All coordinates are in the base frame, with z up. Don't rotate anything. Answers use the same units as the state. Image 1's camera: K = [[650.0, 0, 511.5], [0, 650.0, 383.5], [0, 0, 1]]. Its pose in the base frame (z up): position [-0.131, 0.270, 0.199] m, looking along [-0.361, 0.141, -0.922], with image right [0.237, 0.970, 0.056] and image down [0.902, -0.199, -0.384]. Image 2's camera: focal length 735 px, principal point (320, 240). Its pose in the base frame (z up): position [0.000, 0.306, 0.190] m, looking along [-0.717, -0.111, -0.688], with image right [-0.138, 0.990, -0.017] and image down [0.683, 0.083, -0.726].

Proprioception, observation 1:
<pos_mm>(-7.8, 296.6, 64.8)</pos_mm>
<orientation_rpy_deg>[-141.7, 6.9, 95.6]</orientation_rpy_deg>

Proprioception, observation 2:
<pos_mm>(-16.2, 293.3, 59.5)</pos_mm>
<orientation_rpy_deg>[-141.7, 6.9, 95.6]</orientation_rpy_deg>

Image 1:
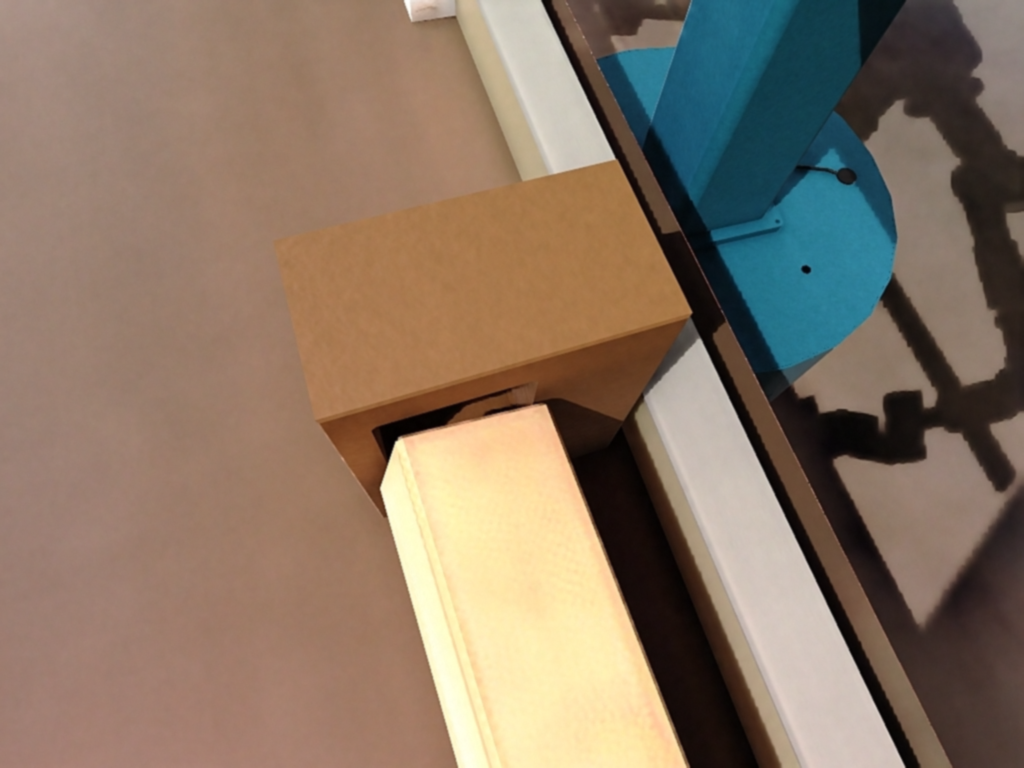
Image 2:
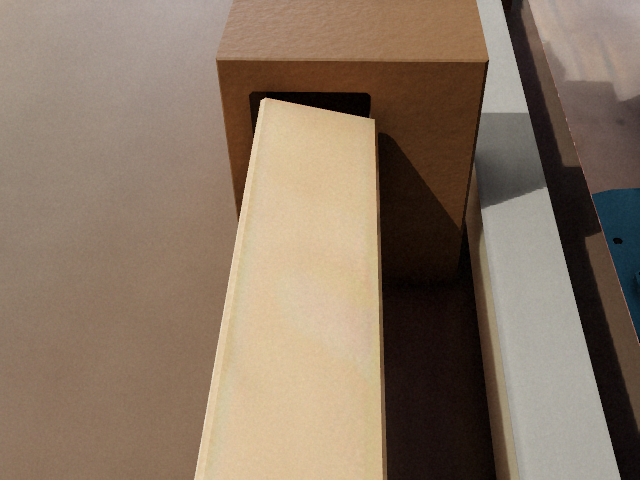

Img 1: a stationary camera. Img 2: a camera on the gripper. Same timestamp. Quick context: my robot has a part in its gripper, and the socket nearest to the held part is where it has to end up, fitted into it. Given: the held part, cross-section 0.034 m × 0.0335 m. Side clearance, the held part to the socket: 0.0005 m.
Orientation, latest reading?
[-141.7, 6.9, 95.6]

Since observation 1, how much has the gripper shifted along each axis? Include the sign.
(-8.4, -3.3, -5.3)

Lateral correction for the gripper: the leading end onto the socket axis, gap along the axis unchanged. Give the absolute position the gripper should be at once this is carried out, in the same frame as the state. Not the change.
(-16.3, 294.0, 61.6)
